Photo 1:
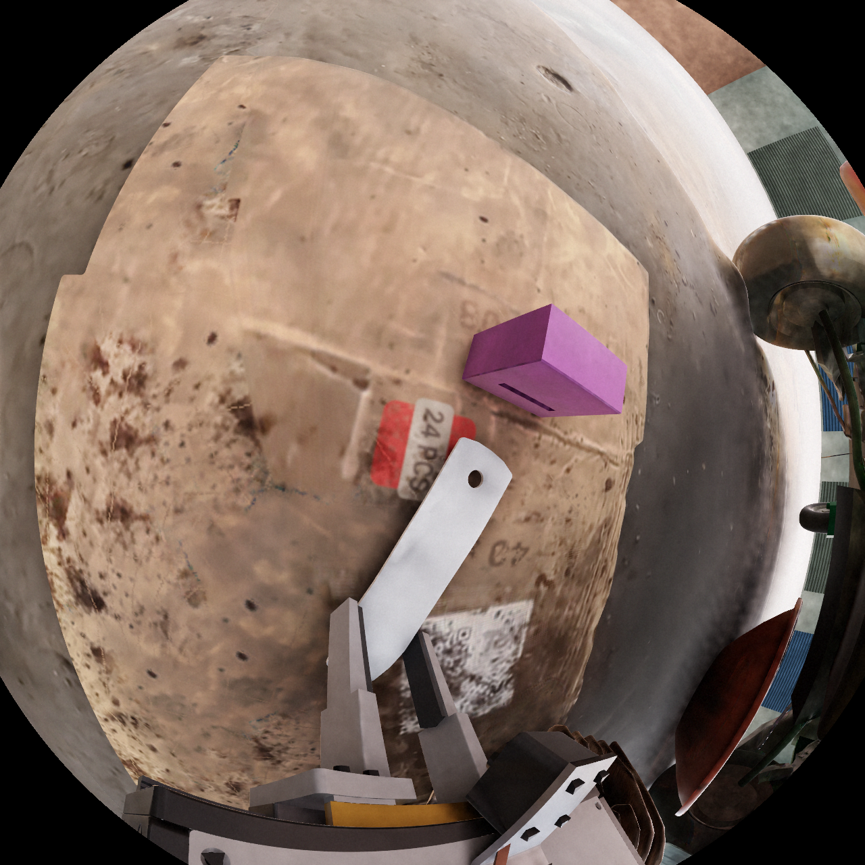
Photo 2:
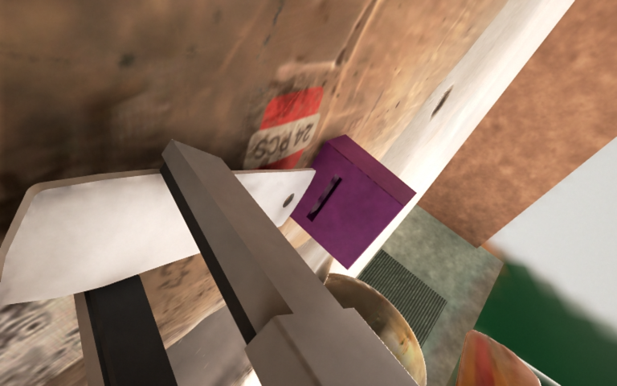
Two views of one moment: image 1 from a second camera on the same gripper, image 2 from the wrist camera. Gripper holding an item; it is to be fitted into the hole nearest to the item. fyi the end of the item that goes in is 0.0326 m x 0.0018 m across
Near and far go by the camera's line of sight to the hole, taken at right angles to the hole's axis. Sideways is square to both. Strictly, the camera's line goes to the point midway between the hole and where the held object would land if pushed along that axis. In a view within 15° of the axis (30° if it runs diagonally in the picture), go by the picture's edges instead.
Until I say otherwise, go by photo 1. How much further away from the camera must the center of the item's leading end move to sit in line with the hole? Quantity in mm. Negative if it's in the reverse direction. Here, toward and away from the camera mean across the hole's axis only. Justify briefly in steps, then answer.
Photo 1: leading end at (491, 451), hole at (528, 398)
Photo 2: leading end at (299, 197), hole at (323, 199)
Let g be the gap along the axis, d the offset away from photo 1's camera, and s the offset to the right in photo 1
s ≈ -10.7 mm
In photo 1 it looks 27.6 mm out along the axis: 0.95 g + 0.31 d + 0.01 s = 27.6
In photo 2 it looks -6.7 mm across the axis (down is positive): -0.54 d + 0.84 s = -6.7
Solving: g = 30.5 mm, d = -4.2 mm
=> 4.2
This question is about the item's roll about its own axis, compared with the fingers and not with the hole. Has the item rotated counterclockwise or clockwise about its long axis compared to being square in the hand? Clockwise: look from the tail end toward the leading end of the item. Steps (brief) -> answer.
Across its leading end, its midline runs from (474, 437) to (508, 465)
Square in the fingers, that would run from (475, 437) to (506, 464)
So it's rolled about 7° counterclockwise
=> counterclockwise
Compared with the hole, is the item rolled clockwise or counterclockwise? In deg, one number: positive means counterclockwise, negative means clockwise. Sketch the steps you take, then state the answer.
Across its leading end, its midline runs from (474, 437) to (508, 465)
Matched to the hole, that would run from (475, 437) to (506, 465)
So it's rolled about 6° counterclockwise
=> 6
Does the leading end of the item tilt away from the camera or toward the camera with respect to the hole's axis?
away
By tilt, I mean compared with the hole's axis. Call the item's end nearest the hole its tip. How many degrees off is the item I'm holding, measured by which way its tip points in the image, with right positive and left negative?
14°
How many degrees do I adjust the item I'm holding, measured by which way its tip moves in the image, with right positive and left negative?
-14°
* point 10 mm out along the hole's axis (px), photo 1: (523, 417)
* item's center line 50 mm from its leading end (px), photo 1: (434, 547)
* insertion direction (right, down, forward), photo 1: [0.28, -0.95, 0.14]
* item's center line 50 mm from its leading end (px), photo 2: (245, 207)
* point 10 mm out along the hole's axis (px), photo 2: (314, 204)
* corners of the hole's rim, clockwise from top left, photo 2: (335, 173), (342, 179), (312, 222), (306, 216)
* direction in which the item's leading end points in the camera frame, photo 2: [0.36, -0.06, 0.93]
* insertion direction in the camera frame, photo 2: [0.52, -0.29, 0.81]
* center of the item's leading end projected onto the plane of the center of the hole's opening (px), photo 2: (328, 181)
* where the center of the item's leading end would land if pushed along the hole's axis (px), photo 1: (507, 390)
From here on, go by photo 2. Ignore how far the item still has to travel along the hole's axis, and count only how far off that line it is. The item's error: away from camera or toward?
Toward the camera.
